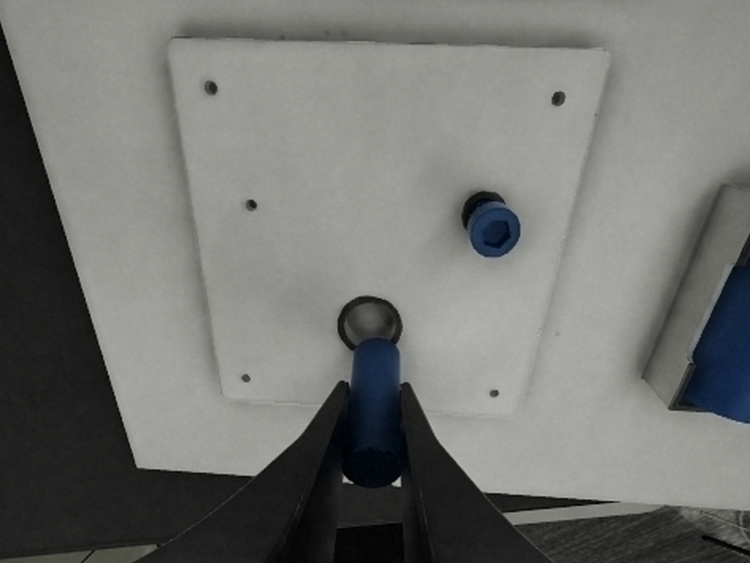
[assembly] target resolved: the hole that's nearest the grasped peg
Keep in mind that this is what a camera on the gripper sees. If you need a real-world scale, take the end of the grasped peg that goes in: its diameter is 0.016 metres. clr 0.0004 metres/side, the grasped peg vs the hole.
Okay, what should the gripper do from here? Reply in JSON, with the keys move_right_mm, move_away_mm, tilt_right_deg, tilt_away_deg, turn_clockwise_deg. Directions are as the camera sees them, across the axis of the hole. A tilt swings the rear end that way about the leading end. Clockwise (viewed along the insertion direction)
{"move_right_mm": -3.4, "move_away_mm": -8.9, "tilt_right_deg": -1, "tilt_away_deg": -6, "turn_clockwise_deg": 0}

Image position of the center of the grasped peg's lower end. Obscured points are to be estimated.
[376, 356]

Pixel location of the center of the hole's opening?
[369, 327]

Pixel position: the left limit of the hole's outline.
[344, 324]

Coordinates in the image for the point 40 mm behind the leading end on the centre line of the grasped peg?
[371, 441]

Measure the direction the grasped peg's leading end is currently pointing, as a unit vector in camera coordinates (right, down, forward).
[0.07, -0.63, 0.77]

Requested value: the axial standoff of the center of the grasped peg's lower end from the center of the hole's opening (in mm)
3.7 mm

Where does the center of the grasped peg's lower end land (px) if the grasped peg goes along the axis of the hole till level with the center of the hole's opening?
[377, 351]

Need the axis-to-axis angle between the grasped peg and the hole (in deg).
7 degrees
